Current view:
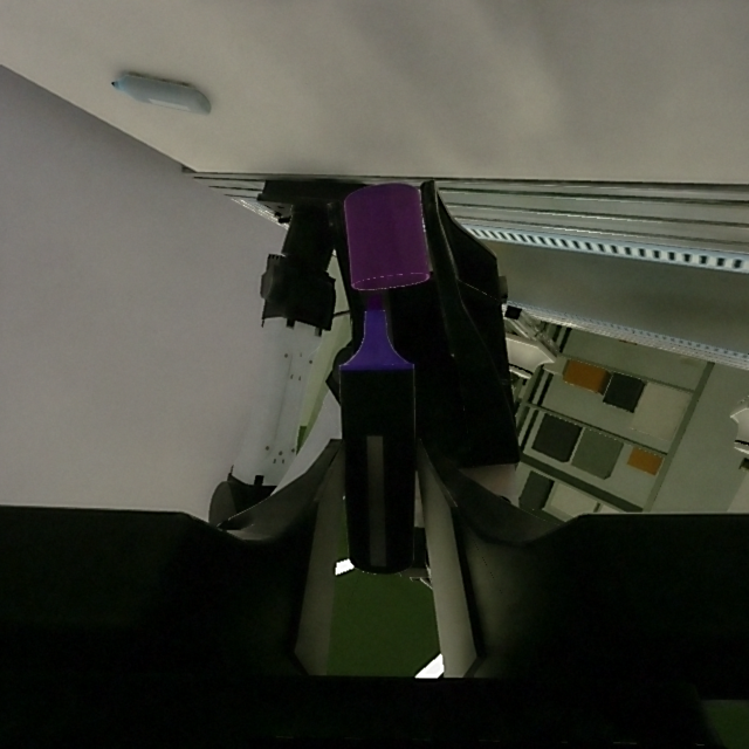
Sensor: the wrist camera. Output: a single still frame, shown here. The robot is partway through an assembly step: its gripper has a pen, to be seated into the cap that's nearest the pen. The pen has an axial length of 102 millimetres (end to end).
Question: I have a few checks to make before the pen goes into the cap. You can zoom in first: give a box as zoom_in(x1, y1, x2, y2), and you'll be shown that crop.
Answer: zoom_in(270, 220, 460, 410)
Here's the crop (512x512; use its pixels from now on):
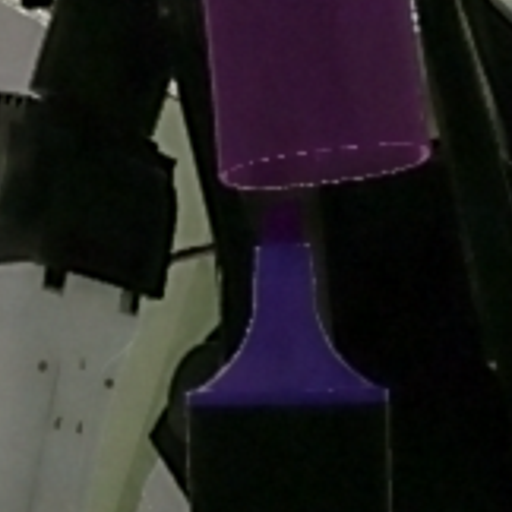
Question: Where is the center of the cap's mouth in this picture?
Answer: [324, 167]
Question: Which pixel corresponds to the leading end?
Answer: [282, 197]
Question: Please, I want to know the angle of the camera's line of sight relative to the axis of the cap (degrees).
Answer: 75°
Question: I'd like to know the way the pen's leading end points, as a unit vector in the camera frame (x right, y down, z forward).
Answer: [-0.02, -1.00, -0.04]
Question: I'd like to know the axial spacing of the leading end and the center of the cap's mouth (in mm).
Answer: 1 mm
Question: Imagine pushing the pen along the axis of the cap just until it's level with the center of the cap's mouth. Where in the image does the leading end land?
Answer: [281, 187]
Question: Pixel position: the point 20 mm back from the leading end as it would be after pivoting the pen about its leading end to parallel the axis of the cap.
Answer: [298, 344]
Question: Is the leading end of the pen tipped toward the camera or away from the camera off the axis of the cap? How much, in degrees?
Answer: Toward, 4°
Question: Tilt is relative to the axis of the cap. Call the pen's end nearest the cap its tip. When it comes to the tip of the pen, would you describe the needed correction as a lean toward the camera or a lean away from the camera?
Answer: Away
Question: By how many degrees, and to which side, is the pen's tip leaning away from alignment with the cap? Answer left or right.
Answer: 5 degrees, right
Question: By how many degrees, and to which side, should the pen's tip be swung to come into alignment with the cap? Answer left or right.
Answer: 5 degrees, left
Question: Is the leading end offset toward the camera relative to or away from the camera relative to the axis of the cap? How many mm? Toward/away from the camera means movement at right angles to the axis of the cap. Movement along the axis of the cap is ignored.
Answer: Away, 8 mm
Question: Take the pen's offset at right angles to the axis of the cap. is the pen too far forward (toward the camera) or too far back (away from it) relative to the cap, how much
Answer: too far back, 8 mm
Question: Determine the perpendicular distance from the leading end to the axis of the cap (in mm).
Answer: 10 mm
